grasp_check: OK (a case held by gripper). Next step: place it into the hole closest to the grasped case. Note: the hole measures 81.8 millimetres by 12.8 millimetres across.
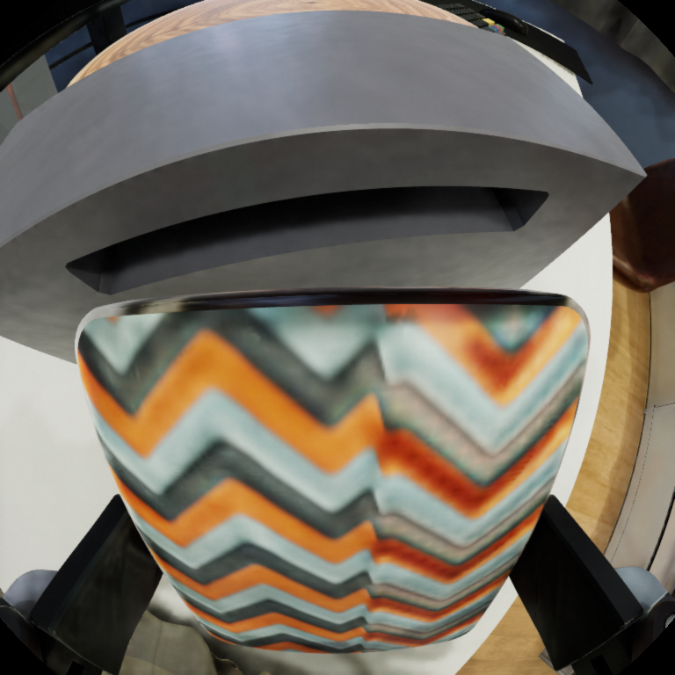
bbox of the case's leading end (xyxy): [75, 289, 587, 309]
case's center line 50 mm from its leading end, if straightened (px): (395, 642)
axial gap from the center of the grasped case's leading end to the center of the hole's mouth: 11 mm

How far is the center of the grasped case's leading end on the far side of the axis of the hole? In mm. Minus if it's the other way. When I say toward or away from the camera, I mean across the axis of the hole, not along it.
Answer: 0

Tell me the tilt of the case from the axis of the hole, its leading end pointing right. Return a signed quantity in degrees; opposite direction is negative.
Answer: +9

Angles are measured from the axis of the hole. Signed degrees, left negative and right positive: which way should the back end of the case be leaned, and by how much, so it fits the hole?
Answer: +9°
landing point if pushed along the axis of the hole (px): (313, 224)
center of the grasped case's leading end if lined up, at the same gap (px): (328, 288)
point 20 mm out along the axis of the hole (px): (342, 358)
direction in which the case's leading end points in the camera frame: [-0.02, -0.98, -0.21]
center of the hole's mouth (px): (315, 224)
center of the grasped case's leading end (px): (326, 289)

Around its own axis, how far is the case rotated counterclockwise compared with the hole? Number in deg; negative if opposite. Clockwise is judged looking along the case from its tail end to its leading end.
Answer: +4

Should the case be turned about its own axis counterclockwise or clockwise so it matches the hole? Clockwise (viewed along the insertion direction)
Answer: clockwise

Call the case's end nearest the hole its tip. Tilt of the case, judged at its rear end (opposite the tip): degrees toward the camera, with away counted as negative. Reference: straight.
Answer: -28°

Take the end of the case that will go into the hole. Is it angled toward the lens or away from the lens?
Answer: Toward the lens
